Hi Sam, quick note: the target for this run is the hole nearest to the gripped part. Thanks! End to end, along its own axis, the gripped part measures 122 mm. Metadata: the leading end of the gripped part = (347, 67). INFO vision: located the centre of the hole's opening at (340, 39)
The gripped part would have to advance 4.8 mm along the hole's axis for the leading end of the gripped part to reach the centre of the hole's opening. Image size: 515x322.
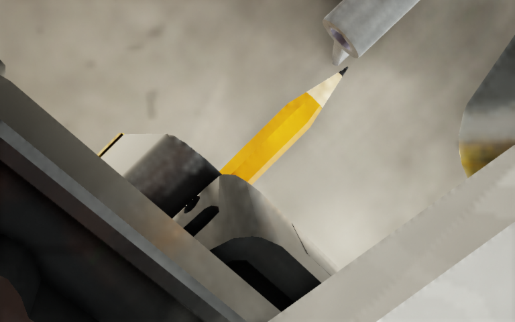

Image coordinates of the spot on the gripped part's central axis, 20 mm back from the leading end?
(286, 127)
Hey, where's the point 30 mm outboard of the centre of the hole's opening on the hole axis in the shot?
(251, 123)
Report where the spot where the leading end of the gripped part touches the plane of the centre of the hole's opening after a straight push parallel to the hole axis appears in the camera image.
(362, 52)
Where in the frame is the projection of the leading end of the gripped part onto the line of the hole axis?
(326, 52)
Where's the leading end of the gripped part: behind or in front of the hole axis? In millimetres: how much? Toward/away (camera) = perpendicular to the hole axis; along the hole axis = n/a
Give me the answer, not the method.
7.3 mm in front
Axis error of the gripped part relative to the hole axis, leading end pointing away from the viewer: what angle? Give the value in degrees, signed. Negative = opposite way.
-0.8
